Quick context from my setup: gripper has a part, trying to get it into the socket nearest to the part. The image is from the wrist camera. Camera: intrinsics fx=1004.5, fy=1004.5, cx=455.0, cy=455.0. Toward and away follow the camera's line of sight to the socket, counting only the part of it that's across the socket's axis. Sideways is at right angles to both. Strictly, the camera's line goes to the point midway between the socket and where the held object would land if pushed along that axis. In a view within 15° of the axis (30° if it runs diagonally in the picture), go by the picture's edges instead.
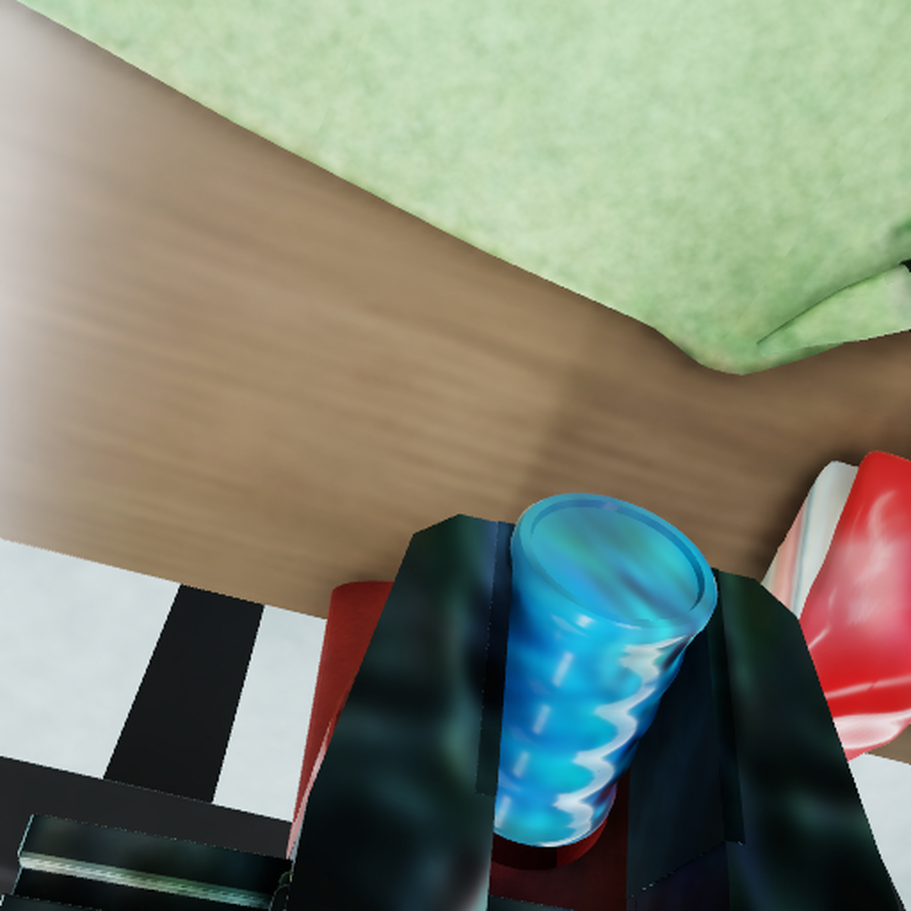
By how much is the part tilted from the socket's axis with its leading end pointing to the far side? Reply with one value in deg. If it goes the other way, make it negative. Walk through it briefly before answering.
If it were straight, the part would be seen about 33° from end-on
It's seen about 43° from end-on
Its back end leans 43 - 33 = 10° to the far side, so its leading end points to the near side
=> -10

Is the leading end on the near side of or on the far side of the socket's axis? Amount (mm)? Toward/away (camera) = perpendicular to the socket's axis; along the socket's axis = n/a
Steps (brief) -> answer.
Leading end at (525, 769), socket at (519, 772)
Gap along the axis ≈ 4.4 mm
Pushed straight in, it lands at (514, 785)
Its miss has a component of 13.2 px to the near side
Scale that way ≈ 6.78 px/mm
Offset = 13.2 / 6.78 = 1.9 mm
=> near side, 1.9 mm

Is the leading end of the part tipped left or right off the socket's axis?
right
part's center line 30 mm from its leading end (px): (602, 591)
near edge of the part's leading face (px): (483, 830)
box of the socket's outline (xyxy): [424, 686, 610, 870]
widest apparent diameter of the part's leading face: 184 px
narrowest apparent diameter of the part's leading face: 137 px
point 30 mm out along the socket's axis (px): (603, 643)
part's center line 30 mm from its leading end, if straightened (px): (614, 633)
